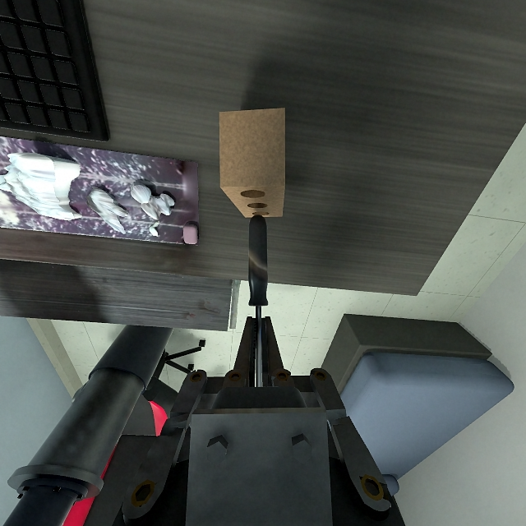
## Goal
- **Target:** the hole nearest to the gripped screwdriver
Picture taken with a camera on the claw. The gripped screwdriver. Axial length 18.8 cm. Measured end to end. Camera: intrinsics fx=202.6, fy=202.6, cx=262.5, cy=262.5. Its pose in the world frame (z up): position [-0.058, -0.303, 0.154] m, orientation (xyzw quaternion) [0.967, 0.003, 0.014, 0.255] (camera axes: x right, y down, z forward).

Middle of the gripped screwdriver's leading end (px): (257, 215)
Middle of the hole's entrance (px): (257, 205)
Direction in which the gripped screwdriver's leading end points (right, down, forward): [-0.01, -0.97, 0.24]
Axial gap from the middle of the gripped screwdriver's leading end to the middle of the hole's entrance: 8.5 mm
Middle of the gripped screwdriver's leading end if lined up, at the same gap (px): (257, 214)
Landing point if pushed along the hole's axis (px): (257, 207)
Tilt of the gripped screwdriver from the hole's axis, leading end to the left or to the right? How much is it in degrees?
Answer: 0 deg
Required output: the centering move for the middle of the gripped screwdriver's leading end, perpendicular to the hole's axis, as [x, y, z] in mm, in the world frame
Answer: [-0.1, 2.9, 5.4]
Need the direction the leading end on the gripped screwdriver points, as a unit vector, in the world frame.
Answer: [-0.01, 0.73, -0.69]
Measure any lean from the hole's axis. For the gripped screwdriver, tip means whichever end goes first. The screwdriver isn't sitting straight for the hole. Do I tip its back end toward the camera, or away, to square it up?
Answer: Away
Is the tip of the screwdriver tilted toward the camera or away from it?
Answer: away
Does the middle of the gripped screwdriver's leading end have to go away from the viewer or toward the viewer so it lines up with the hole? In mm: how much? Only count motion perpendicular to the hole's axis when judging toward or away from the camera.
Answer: Can't tell exactly from this view: somewhere between 13.0 mm toward and 3.0 mm away. A closer look or another angle would help.
